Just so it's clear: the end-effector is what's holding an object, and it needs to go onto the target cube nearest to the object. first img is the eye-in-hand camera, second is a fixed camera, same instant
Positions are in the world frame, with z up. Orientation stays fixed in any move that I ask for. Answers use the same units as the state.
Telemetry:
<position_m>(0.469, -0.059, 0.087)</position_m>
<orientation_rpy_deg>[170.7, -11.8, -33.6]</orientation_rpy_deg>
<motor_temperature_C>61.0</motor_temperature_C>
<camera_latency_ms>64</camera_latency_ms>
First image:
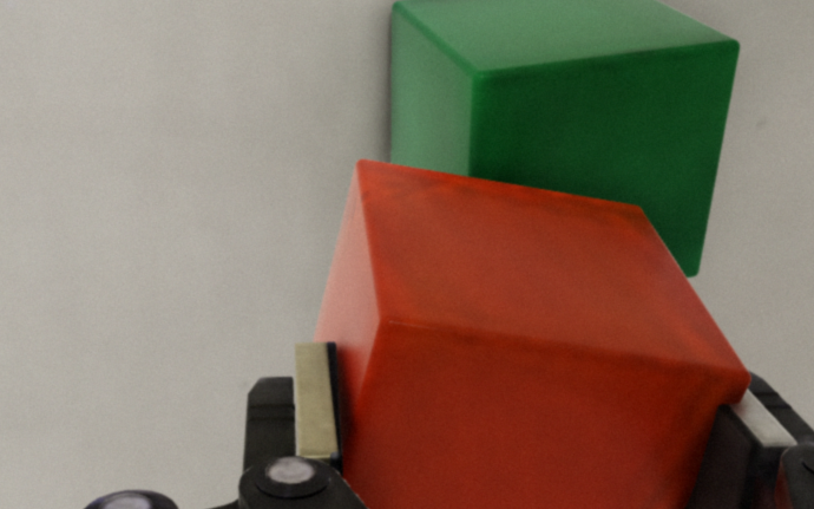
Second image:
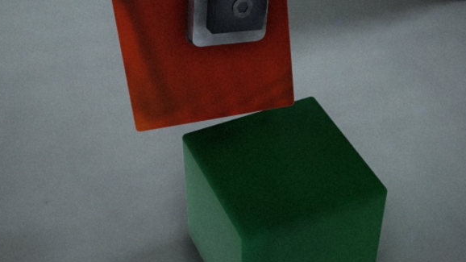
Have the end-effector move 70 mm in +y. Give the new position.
(0.469, 0.011, 0.087)

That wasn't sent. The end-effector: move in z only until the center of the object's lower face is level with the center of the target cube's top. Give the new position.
(0.469, -0.059, 0.074)
